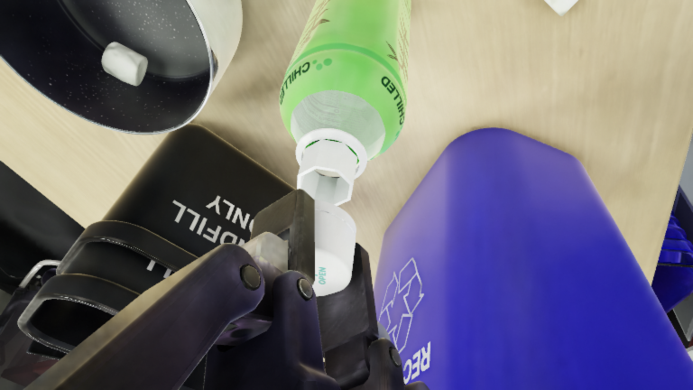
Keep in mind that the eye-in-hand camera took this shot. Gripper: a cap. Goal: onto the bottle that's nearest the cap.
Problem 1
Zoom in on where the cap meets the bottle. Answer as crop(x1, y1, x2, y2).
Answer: crop(230, 110, 390, 270)
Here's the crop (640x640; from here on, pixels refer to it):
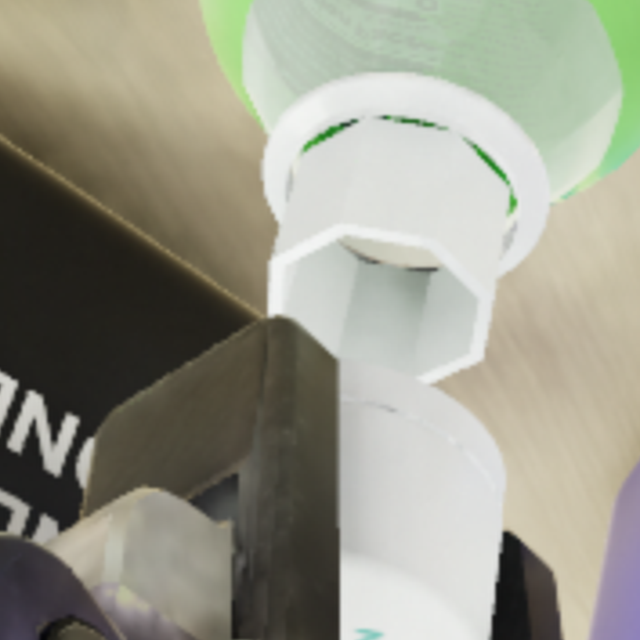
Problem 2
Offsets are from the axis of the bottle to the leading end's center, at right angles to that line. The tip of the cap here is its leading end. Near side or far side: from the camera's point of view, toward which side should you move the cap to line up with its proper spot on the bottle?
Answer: Far side
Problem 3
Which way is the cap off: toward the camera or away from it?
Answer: Toward the camera, 5 mm.
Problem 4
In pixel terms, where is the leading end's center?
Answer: (343, 466)
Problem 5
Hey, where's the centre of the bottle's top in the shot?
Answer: (378, 310)
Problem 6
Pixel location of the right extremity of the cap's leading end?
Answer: (502, 497)
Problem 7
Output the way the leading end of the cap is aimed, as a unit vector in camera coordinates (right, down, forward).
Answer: [0.10, -0.72, 0.69]
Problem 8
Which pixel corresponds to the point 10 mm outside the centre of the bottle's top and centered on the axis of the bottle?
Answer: (362, 381)
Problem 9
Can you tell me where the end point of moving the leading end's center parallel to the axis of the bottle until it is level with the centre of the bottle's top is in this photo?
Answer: (385, 276)
